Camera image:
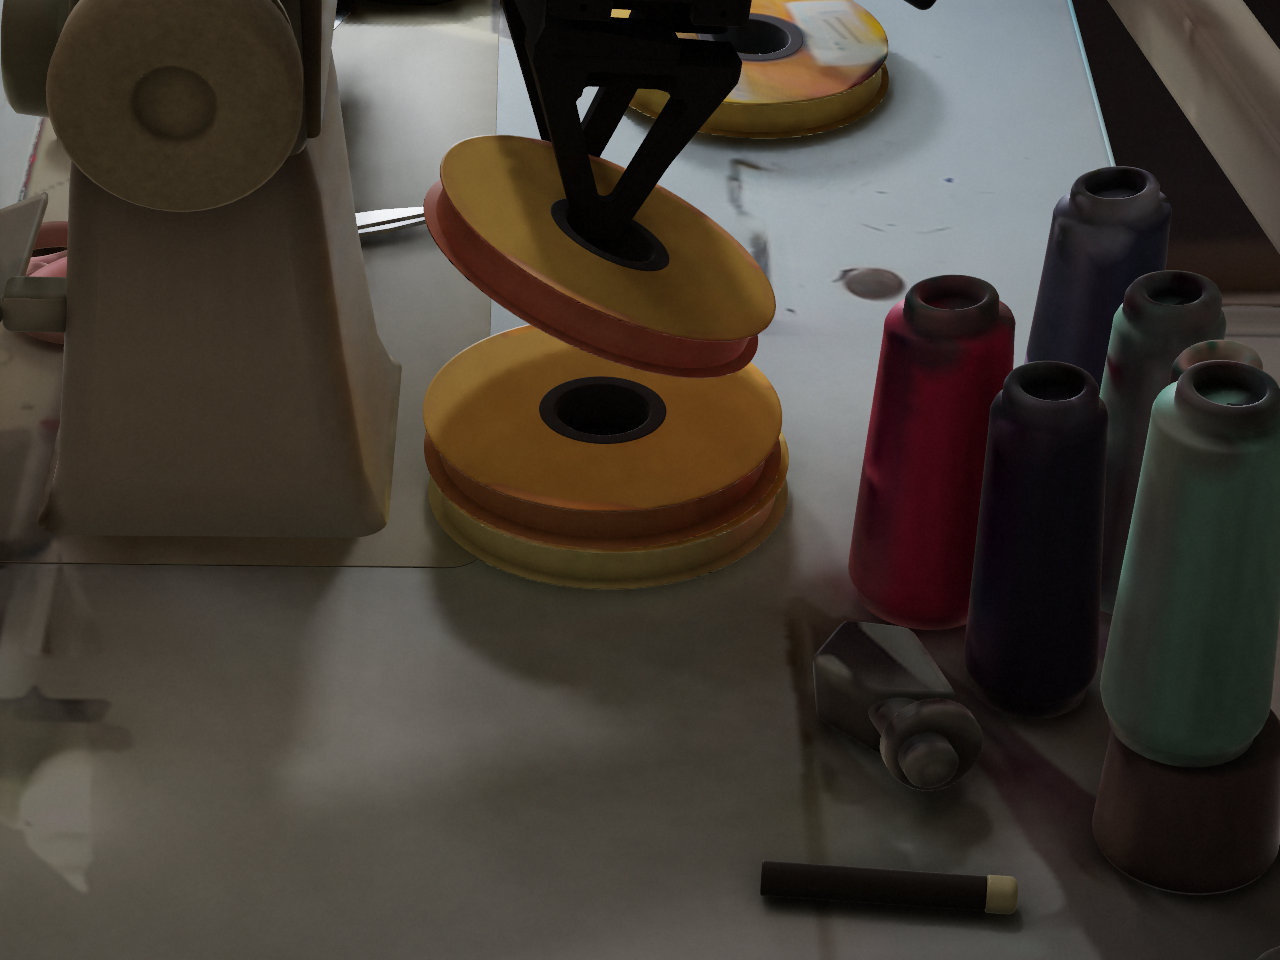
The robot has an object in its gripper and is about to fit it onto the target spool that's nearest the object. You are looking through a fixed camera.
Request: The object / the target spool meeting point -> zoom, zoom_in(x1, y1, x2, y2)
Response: zoom_in(260, 40, 940, 720)
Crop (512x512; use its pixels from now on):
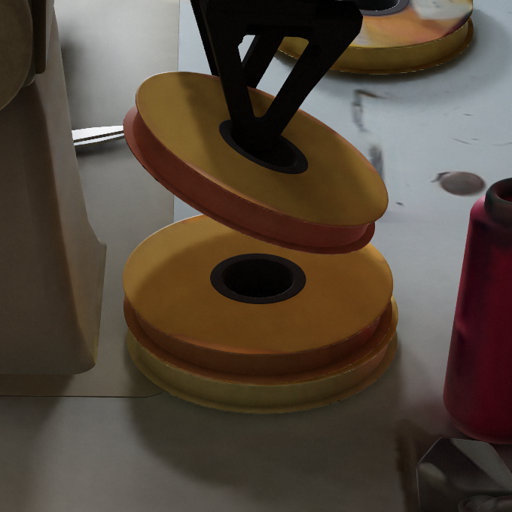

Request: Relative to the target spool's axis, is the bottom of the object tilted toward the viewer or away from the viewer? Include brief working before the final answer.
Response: Bottom at (249, 175)
10 mm back along its center line: (259, 156)
If it were straight, that would be at (250, 155)
The difference has a component of 0.9 px away from the viewer
At about 1.13 px/mm, that's 0.9 / 1.13 = 0.8 mm
Its back end leans asin(0.8 / 10) = 5° that way, so its bottom points toward the viewer
Answer: toward

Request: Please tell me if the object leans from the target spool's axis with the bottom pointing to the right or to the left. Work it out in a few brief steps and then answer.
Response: Bottom at (249, 175)
10 mm back along its center line: (259, 156)
If it were straight, that would be at (250, 155)
The difference has a component of 9.0 px to the right
At about 2.31 px/mm, that's 9.0 / 2.31 = 3.9 mm
Its back end leans asin(3.9 / 10) = 23° that way, so its bottom points to the left
Answer: left

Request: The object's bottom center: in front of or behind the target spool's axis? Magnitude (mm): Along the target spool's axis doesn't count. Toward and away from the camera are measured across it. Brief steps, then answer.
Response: Bottom at (249, 175), target spool at (258, 277)
Gap along the axis ≈ 49.2 mm
Pushed straight on, it lands at (247, 271)
Its miss has a component of 5.8 px away from the viewer
Scale that way ≈ 1.18 px/mm
Offset = 5.8 / 1.18 = 4.9 mm
Answer: behind, 4.9 mm
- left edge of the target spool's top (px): (120, 274)
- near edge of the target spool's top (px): (256, 353)
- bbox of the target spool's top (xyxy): [122, 208, 393, 353]
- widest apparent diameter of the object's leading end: 275 px
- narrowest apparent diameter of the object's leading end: 108 px
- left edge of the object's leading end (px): (120, 121)
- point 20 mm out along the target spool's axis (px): (258, 239)
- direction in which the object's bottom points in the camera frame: [-0.42, 0.80, 0.42]
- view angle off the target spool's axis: 58°
